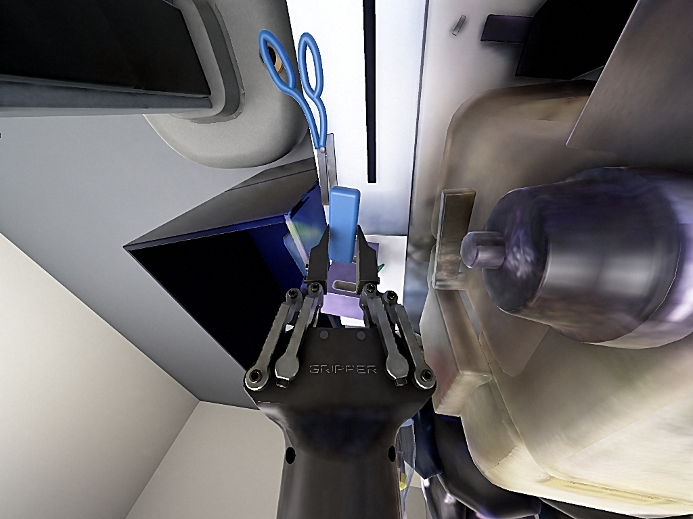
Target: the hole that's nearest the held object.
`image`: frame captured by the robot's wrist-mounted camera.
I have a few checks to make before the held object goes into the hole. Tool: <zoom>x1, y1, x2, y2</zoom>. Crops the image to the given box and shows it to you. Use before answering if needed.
<zoom>260, 140, 430, 310</zoom>
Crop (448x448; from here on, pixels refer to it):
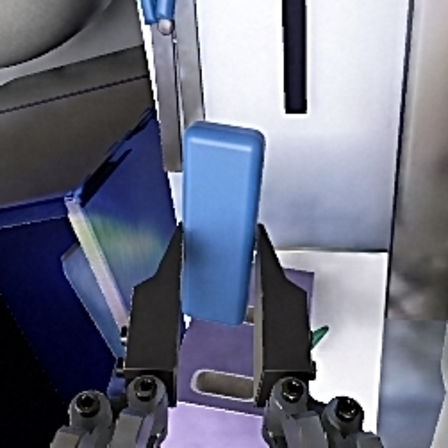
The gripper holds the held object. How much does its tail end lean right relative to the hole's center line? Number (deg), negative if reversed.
-1
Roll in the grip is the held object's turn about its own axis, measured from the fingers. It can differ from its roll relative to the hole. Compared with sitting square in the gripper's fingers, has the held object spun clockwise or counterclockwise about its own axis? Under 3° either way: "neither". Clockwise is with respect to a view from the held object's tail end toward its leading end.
clockwise
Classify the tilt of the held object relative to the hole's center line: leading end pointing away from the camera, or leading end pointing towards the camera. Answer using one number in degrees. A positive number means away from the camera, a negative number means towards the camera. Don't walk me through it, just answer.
+2
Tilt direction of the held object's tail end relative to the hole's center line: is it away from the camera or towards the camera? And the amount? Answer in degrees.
2° towards
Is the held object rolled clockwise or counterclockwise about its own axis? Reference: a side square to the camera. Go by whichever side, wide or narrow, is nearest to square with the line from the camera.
clockwise
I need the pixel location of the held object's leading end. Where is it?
(214, 316)
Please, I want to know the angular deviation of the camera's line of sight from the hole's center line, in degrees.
46
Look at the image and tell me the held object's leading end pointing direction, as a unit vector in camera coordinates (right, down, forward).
[-0.06, 0.78, 0.63]
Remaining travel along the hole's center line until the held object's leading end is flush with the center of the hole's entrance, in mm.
33 mm
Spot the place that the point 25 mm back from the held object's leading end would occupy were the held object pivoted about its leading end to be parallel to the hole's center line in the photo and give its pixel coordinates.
(220, 256)
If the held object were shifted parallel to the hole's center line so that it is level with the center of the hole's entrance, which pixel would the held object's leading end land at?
(208, 383)
